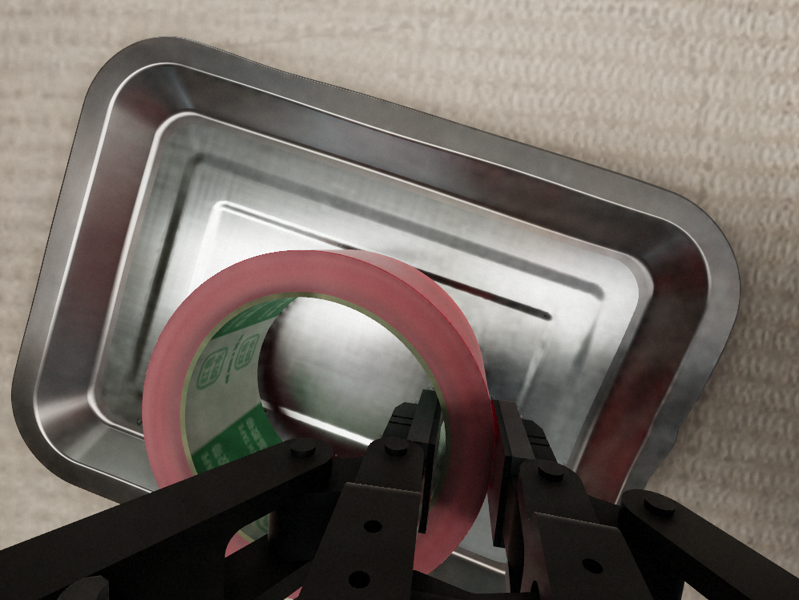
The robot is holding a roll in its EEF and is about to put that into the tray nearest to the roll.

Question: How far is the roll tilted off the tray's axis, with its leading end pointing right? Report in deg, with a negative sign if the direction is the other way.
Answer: +3
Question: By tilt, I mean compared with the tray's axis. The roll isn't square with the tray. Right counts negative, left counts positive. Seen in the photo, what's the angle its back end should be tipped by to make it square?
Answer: -3°
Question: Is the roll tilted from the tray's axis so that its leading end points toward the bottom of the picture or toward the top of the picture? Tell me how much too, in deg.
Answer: Up, 1 deg
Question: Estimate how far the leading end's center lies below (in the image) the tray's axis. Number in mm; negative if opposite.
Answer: +11.4
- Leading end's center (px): [350, 383]
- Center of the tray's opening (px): [344, 350]
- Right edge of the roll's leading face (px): [485, 388]
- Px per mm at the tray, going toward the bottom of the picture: 2.5
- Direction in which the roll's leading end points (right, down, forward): [0.12, -0.10, 0.99]
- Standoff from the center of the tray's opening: 4.5 mm
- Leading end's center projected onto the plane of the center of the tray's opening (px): [352, 379]
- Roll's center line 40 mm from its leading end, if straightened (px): [319, 424]
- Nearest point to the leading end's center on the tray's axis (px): [341, 353]
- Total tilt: 3 deg
